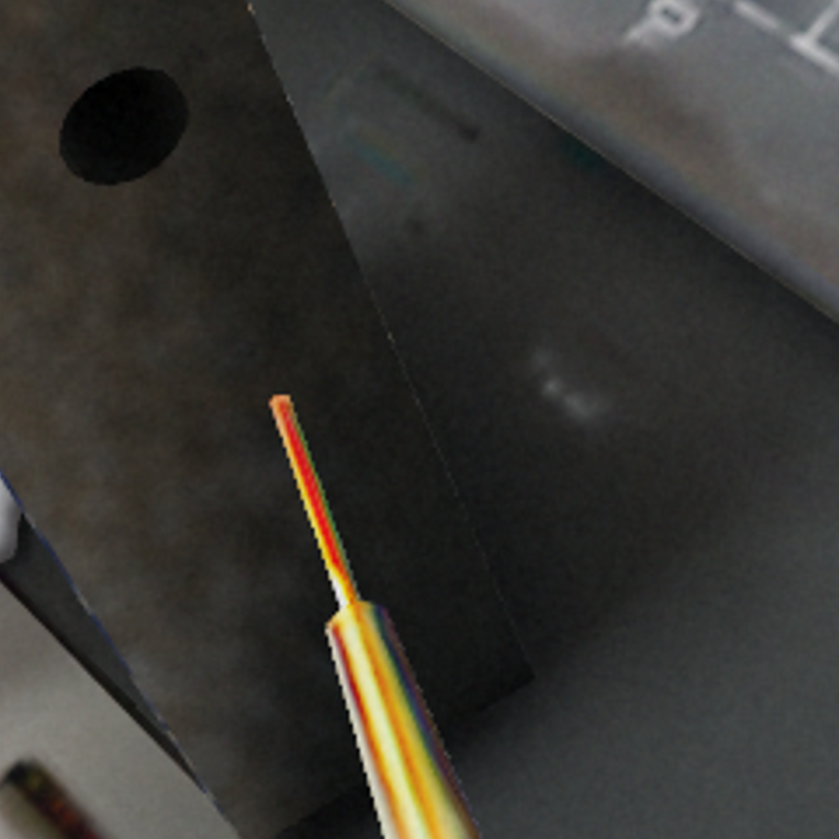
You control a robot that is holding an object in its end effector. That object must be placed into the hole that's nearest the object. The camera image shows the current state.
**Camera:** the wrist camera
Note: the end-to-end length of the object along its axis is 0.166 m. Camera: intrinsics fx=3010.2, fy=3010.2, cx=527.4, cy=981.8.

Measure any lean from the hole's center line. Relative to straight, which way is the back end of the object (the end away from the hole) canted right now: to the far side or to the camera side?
Far side
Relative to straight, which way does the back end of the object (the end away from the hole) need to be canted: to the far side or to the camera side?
Camera side
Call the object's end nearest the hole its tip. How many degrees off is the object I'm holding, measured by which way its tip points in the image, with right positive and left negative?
12.1°
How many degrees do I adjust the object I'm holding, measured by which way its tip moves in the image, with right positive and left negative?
-12.1°
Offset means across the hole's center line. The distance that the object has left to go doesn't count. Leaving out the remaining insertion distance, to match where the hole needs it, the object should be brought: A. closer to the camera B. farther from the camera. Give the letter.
A
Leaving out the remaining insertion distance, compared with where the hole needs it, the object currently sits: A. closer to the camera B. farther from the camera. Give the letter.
B
